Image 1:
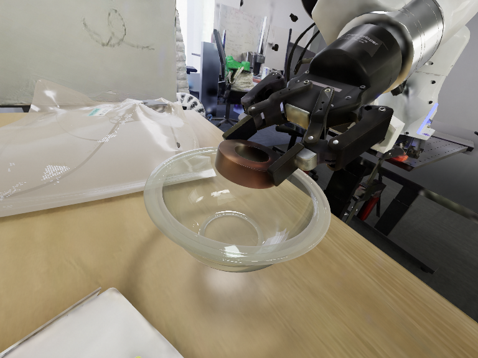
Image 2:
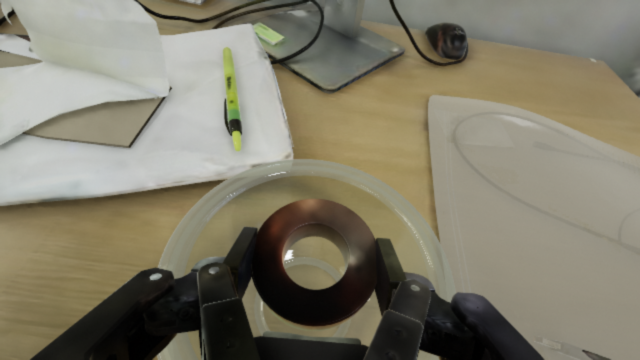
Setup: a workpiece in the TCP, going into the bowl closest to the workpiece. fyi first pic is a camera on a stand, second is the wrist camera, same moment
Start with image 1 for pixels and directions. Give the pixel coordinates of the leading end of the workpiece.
[247, 170]
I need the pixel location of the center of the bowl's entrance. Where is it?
[240, 182]
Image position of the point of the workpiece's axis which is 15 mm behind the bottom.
[251, 156]
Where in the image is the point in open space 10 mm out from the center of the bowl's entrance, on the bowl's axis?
[242, 174]
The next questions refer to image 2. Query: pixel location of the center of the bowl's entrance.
[311, 264]
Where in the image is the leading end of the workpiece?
[314, 265]
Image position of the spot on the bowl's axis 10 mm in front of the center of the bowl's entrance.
[313, 257]
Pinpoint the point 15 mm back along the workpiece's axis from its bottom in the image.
[315, 256]
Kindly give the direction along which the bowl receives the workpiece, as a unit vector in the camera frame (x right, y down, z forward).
[-0.10, 0.63, 0.77]
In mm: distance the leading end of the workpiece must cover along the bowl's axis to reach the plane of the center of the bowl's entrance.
13 mm
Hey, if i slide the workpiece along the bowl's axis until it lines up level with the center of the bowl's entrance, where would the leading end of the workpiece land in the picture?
[312, 274]
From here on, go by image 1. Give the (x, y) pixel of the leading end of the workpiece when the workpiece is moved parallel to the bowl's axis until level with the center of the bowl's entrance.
[244, 181]
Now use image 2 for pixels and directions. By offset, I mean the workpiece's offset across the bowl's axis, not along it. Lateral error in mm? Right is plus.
2 mm
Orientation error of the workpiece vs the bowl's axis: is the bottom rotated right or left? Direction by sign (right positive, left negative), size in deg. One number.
1
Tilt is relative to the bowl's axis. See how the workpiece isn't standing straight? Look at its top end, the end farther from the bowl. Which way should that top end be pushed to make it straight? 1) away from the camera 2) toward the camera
1
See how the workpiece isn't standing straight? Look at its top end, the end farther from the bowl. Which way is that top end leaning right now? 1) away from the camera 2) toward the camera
2
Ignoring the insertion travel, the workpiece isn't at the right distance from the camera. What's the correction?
Move it farther from the camera.
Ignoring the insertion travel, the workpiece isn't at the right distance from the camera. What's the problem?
It's too close to the camera.
